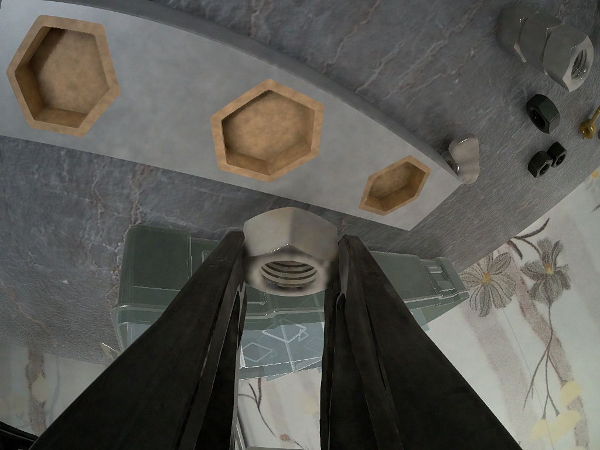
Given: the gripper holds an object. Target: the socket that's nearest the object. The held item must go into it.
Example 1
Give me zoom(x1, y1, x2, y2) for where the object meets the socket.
zoom(100, 30, 450, 380)
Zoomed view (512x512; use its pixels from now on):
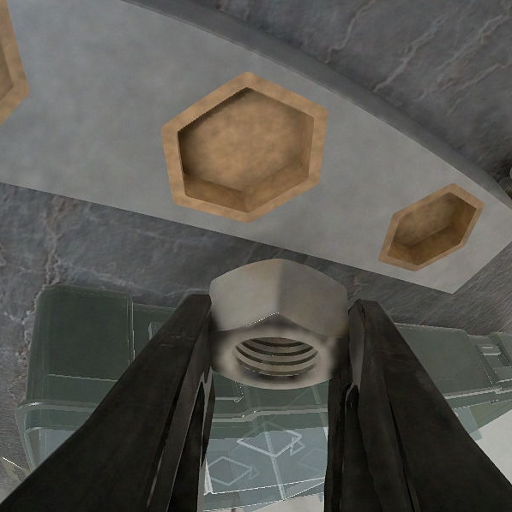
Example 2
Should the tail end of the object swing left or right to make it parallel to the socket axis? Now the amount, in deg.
16° right
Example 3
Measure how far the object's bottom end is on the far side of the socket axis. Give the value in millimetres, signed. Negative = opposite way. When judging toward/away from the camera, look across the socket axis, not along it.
+17.9
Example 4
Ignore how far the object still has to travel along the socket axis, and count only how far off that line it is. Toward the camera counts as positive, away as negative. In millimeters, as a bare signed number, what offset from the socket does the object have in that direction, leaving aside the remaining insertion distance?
-17.9
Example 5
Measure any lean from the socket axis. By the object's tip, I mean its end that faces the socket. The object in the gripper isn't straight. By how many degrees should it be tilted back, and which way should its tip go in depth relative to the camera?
4°, tip toward the camera
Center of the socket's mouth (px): (247, 156)
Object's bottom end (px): (278, 301)
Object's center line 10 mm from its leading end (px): (275, 348)
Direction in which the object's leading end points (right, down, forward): [0.02, -0.79, 0.62]
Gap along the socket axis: 21.3 mm
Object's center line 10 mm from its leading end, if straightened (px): (291, 347)
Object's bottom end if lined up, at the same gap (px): (271, 233)
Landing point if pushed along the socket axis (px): (255, 223)
